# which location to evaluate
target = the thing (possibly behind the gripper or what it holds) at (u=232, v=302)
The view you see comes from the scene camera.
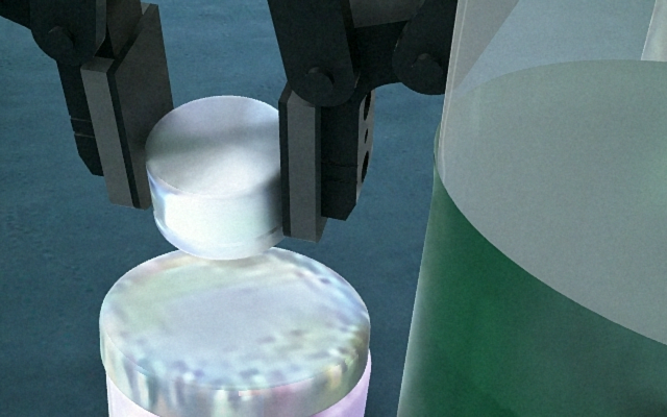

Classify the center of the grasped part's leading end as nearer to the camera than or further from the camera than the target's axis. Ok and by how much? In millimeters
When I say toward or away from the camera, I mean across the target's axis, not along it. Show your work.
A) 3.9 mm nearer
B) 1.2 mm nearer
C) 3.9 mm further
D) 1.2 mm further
Lower end at [227, 209], target at [232, 302]
Gap along the axis ≈ 25.5 mm
Pushed straight on, it lands at [224, 312]
Its miss has a component of 9.9 px nearer to the camera
Scale that way ≈ 2.51 px/mm
Offset = 9.9 / 2.51 = 3.9 mm
Final answer: A
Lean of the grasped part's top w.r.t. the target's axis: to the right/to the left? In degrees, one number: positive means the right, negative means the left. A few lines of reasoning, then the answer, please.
Lower end at [227, 209]
10 mm back along its center line: [224, 174]
If it were straight, that would be at [228, 166]
The difference has a component of 4.6 px to the left
At about 4.96 px/mm, that's 4.6 / 4.96 = 0.9 mm
Its top leans asin(0.9 / 10) = 5° that way, so its lower end points to the right
Final answer: -5
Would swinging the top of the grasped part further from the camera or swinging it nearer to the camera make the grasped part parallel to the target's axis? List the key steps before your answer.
If it were straight, the grasped part would be seen about 62° from end-on
It's seen about 46° from end-on
Its top leans 62 - 46 = 16° nearer to the camera, so its lower end points further from the camera
Final answer: further
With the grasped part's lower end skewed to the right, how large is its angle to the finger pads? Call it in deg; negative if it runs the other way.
1
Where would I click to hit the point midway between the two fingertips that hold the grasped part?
[226, 171]
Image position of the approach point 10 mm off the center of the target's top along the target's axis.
[233, 264]
